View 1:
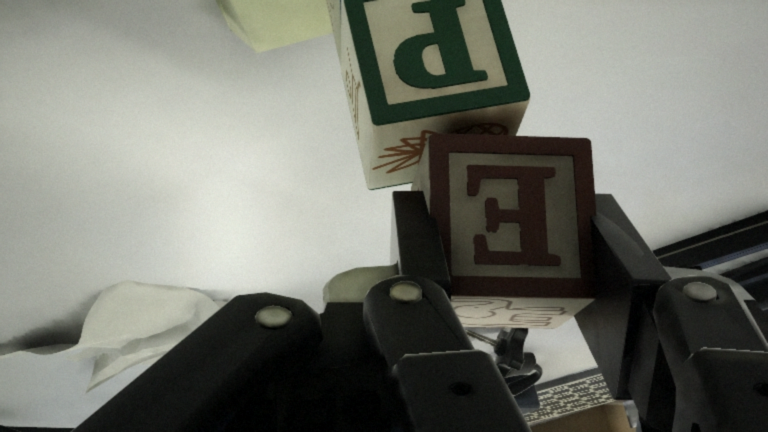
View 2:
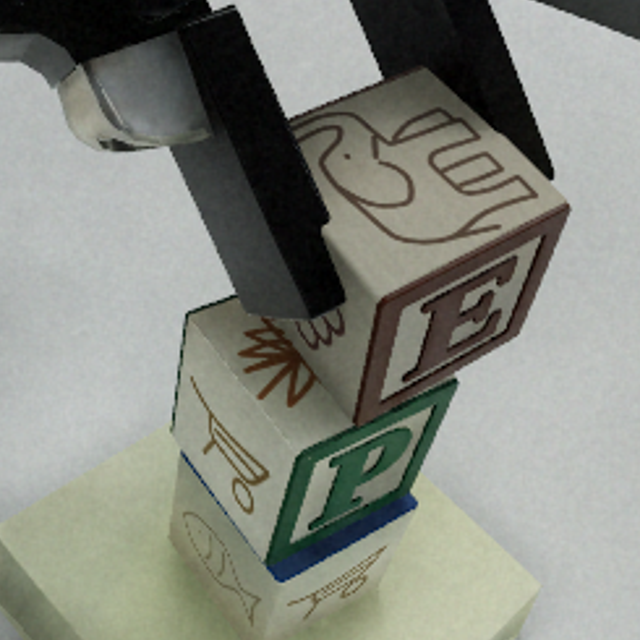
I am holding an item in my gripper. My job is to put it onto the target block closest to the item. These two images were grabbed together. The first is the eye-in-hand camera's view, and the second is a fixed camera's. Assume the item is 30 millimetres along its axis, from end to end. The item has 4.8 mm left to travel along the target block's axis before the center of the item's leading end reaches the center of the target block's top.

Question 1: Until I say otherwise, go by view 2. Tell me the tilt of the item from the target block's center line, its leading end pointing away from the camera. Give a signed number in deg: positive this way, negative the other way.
12

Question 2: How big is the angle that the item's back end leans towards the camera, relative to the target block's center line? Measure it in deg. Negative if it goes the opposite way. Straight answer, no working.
12

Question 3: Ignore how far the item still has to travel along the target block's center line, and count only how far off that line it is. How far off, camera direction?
6 mm too far from the camera.

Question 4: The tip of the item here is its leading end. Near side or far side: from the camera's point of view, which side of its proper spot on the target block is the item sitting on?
Far side

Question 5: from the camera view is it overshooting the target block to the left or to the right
to the right

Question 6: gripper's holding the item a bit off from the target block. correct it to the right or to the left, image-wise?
to the left

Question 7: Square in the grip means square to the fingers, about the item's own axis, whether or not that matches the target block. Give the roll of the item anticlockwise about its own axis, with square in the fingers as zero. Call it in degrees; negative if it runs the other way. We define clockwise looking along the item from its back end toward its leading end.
-2

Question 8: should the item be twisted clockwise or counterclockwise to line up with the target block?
counterclockwise

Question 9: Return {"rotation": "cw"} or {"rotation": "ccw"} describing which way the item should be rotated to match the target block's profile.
{"rotation": "ccw"}

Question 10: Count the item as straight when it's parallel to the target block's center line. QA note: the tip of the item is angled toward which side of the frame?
Right

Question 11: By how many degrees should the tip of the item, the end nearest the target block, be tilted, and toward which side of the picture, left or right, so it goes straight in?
4° to the left

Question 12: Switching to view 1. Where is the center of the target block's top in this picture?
(444, 148)

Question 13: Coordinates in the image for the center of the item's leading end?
(494, 163)

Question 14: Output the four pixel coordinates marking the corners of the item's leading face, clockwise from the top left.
(428, 132), (591, 137), (549, 190), (410, 186)

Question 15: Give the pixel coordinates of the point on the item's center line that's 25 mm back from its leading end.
(499, 290)

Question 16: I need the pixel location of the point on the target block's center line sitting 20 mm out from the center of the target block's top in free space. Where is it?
(469, 243)

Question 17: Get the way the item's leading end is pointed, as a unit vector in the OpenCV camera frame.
[0.00, -0.96, 0.30]

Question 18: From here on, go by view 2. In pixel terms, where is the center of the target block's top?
(323, 345)

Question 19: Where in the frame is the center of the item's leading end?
(380, 306)

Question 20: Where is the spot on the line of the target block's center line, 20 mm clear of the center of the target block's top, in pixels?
(352, 241)

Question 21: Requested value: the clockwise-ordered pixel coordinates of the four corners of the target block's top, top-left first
(183, 311), (342, 253), (463, 379), (299, 458)

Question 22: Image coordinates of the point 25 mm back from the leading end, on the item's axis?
(404, 192)

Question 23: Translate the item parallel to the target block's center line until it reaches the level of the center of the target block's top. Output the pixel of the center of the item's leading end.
(373, 328)

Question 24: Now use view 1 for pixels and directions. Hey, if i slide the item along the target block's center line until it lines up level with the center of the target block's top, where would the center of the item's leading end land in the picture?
(488, 141)

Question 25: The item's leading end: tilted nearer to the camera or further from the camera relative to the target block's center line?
nearer

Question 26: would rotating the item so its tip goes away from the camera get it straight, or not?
yes
